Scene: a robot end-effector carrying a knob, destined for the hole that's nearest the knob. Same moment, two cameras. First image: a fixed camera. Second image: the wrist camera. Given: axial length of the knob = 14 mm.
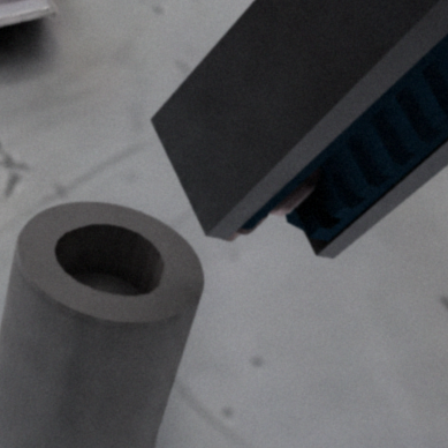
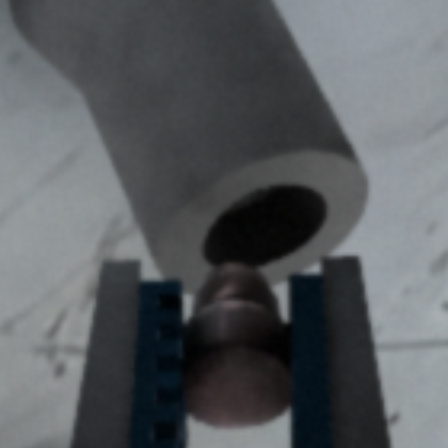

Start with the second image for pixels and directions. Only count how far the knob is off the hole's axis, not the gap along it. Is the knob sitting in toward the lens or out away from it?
in

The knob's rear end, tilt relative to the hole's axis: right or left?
Left

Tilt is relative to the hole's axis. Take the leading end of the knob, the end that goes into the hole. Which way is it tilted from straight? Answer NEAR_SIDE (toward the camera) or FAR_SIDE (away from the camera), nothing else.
FAR_SIDE

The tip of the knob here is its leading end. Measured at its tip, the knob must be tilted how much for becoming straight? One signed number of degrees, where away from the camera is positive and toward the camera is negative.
-21°
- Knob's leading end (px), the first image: (214, 218)
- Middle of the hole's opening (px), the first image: (112, 259)
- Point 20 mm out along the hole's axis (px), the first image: (145, 126)
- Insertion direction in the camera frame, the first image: [-0.24, 0.70, 0.68]
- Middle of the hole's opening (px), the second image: (264, 228)
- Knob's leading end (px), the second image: (234, 289)
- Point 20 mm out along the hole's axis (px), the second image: (337, 379)
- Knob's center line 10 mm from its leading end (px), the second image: (234, 359)
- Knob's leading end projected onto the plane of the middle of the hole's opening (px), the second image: (196, 204)
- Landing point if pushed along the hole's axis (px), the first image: (193, 287)

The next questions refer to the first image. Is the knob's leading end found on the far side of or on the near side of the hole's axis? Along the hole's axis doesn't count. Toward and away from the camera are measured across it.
Near side

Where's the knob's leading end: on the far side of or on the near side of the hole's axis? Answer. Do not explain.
Near side

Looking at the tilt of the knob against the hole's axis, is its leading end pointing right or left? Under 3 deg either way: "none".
Left

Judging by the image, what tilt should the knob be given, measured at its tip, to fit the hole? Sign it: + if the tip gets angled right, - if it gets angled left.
26°
